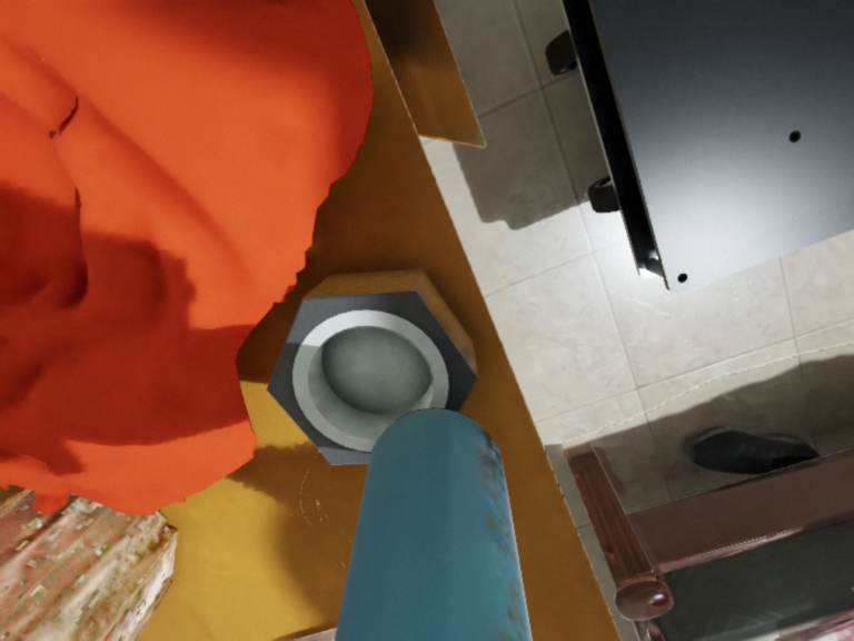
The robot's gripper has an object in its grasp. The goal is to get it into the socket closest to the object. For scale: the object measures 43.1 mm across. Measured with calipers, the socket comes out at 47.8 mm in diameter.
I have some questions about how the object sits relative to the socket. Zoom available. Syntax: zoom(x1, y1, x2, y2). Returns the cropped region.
zoom(240, 161, 720, 641)
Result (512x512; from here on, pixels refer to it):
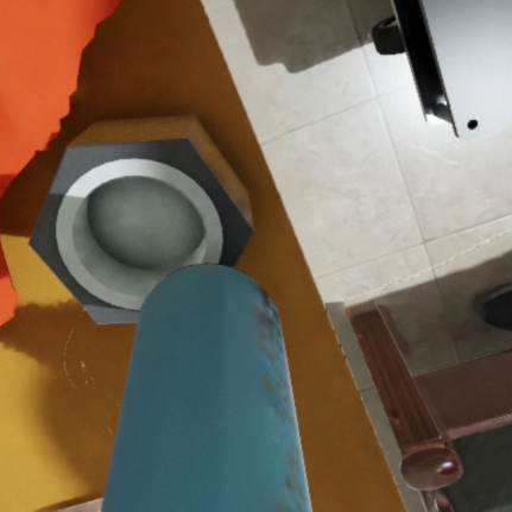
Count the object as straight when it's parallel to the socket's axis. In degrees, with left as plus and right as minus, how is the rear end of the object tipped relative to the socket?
-2.0°
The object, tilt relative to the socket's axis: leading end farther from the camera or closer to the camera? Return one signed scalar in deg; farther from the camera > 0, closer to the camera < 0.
-5.9
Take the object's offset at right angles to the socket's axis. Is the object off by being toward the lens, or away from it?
Away from the lens, 8.4 mm.
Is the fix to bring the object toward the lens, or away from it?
Toward the lens, 8.4 mm.
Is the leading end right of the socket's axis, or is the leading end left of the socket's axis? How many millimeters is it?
27.7 mm right
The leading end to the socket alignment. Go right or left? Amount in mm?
27.7 mm left
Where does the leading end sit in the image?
(208, 312)
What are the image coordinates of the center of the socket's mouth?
(138, 238)
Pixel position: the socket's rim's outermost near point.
(149, 176)
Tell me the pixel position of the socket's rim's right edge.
(205, 251)
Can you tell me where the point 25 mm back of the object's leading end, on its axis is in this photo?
(207, 377)
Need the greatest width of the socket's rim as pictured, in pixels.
135
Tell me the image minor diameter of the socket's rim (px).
119
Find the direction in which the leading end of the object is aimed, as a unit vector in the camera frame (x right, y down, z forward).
[0.03, -0.42, 0.91]
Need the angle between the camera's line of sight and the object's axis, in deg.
41.7
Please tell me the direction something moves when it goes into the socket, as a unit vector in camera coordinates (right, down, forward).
[0.04, -0.32, 0.95]
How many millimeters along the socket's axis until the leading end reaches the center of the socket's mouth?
23.2 mm
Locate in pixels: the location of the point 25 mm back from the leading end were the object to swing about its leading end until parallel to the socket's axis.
(206, 369)
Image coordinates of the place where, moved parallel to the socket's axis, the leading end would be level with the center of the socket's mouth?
(210, 273)
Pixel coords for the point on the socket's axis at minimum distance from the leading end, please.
(126, 273)
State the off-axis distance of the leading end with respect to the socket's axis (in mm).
28.9
